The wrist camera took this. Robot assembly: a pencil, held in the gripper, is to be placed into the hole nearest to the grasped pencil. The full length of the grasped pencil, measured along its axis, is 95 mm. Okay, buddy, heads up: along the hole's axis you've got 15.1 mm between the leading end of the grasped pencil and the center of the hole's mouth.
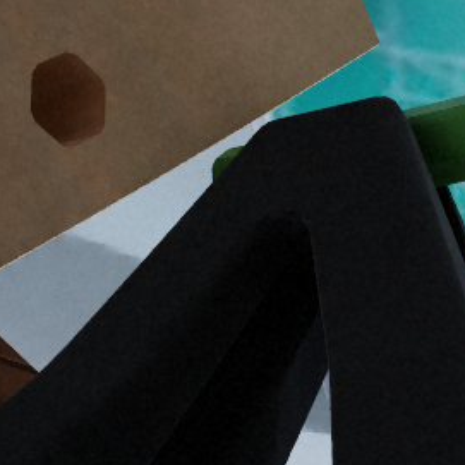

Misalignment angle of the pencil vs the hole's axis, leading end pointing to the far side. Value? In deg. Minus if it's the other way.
-15.1
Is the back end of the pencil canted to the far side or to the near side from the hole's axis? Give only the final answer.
Far side
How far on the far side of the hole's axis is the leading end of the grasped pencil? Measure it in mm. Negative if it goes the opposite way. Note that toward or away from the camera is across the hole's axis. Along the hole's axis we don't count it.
6.6
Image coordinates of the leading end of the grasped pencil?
(229, 186)
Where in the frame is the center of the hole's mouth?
(69, 99)
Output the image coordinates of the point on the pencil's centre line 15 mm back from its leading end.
(359, 161)
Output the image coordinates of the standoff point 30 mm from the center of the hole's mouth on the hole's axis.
(253, 40)
